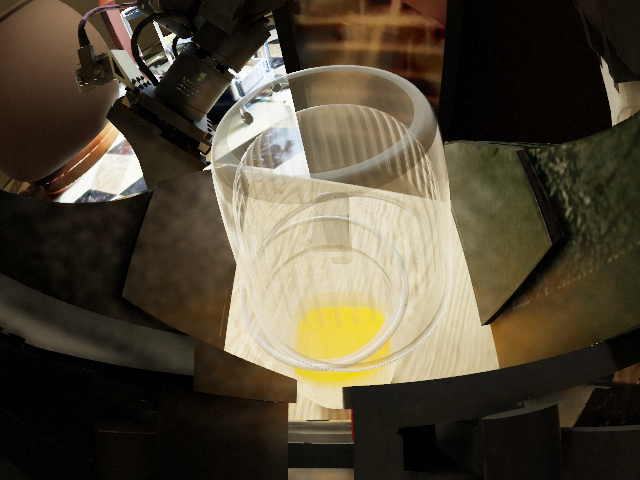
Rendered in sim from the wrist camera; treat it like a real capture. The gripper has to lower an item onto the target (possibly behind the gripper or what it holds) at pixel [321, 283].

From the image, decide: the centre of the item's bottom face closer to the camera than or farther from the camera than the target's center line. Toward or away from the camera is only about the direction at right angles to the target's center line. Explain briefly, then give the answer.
Lower end at (348, 270), target at (321, 283)
Gap along the axis ≈ 2.5 mm
Pushed straight on, it lands at (349, 272)
Its miss has a component of 4.7 px farther from the camera
Scale that way ≈ 2.03 px/mm
Offset = 4.7 / 2.03 = 2.3 mm
=> farther

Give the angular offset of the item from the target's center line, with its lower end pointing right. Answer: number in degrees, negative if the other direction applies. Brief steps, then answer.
Lower end at (348, 270)
50 mm back along its center line: (333, 189)
If it were straight, that would be at (338, 191)
The difference has a component of 4.2 px left
At about 3.3 px/mm, that's 4.2 / 3.3 = 1.3 mm
Its tail end leans asin(1.3 / 50) = 1° that way, so its lower end points right
=> 1

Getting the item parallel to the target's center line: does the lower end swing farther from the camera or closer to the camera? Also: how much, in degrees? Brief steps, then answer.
Lower end at (348, 270)
50 mm back along its center line: (333, 189)
If it were straight, that would be at (338, 191)
The difference has a component of 3.1 px farther from the camera
At about 2.42 px/mm, that's 3.1 / 2.42 = 1.3 mm
Its tail end leans asin(1.3 / 50) = 1° that way, so its lower end points closer to the camera
=> farther, 1°

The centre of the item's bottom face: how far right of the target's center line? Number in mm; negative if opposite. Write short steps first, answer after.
Lower end at (348, 270), target at (321, 283)
Gap along the axis ≈ 2.5 mm
Pushed straight on, it lands at (349, 272)
Its miss has a component of 29.5 px right
Scale that way ≈ 2.29 px/mm
Offset = 29.5 / 2.29 = 12.9 mm
=> 12.9

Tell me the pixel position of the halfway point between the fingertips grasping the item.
(334, 148)

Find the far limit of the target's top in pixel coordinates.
(309, 216)

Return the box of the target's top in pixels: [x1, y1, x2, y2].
[238, 214, 408, 370]

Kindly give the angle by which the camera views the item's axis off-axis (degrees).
30°

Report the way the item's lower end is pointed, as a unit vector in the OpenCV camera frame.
[0.17, 0.57, 0.81]
